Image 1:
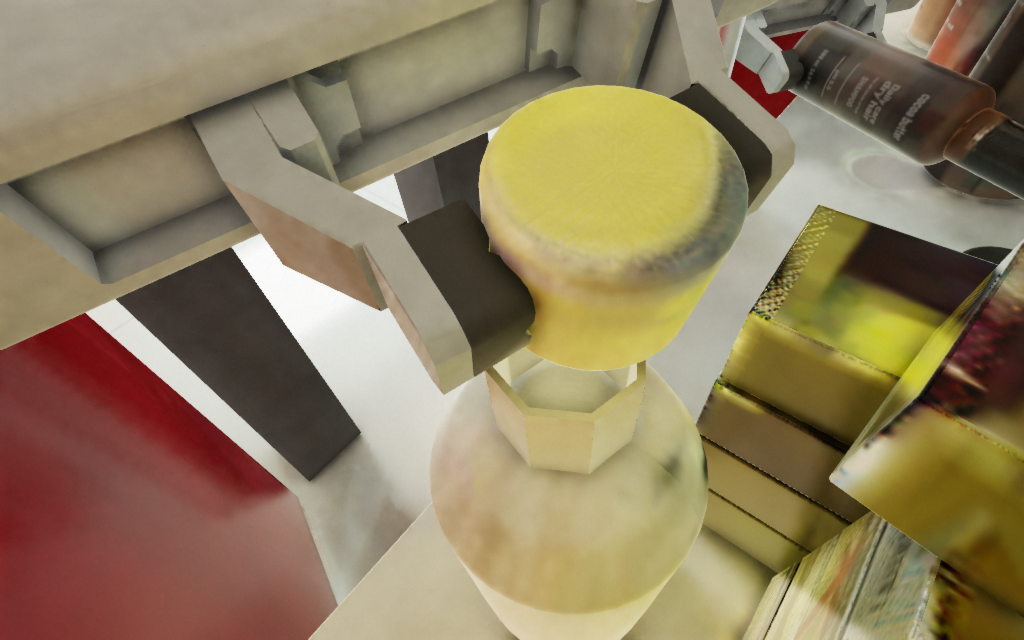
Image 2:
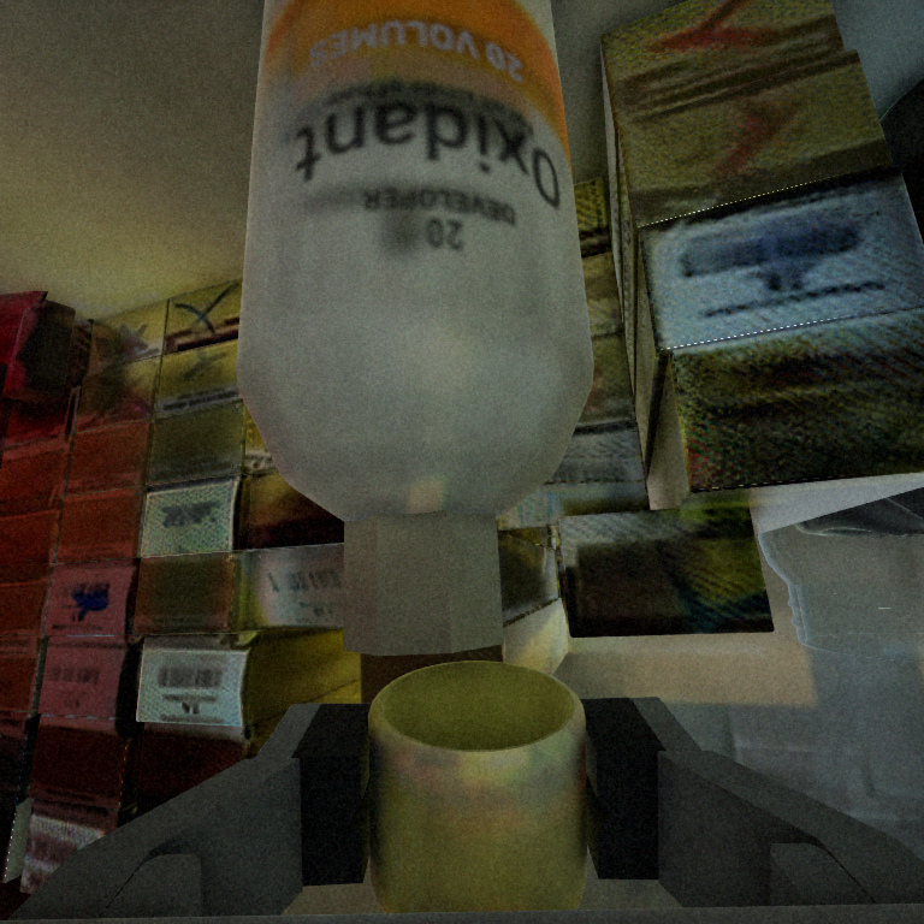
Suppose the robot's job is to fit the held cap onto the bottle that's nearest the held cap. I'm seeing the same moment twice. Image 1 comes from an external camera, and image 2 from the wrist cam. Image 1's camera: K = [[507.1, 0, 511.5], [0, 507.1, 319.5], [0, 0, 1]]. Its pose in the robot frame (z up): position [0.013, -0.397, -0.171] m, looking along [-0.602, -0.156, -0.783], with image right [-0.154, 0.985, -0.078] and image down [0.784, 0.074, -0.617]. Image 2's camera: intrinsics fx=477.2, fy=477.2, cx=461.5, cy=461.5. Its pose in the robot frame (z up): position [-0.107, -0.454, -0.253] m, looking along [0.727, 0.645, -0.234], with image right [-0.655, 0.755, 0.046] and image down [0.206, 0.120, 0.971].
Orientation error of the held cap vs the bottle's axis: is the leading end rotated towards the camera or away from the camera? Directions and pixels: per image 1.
Away
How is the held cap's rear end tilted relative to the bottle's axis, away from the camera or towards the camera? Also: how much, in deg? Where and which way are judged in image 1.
Towards, 10°
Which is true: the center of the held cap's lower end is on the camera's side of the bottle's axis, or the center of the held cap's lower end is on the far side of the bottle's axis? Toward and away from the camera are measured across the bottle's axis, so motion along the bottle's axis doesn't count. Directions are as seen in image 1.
Far side
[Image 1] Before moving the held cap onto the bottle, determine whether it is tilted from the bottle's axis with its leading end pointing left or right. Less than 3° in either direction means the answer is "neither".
Left
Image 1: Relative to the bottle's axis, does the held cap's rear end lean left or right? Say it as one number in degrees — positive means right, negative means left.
+6
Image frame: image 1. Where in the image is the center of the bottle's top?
[565, 348]
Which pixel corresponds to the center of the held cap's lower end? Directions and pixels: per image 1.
[587, 279]
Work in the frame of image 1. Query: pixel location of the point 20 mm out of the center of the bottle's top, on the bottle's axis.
[566, 265]
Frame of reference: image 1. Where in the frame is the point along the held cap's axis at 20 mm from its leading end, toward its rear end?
[607, 197]
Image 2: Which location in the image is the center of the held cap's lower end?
[475, 697]
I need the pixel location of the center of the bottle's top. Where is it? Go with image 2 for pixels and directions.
[427, 642]
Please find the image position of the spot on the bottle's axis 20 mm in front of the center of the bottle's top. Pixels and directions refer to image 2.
[431, 772]
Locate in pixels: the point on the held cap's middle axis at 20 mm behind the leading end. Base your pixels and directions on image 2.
[477, 826]
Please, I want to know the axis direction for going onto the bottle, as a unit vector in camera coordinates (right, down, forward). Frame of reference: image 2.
[-0.05, -0.97, 0.23]
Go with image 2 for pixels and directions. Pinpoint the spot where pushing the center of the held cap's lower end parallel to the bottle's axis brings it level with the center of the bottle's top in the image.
[473, 643]
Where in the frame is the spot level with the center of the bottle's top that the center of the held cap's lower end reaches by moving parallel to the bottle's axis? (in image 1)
[585, 309]
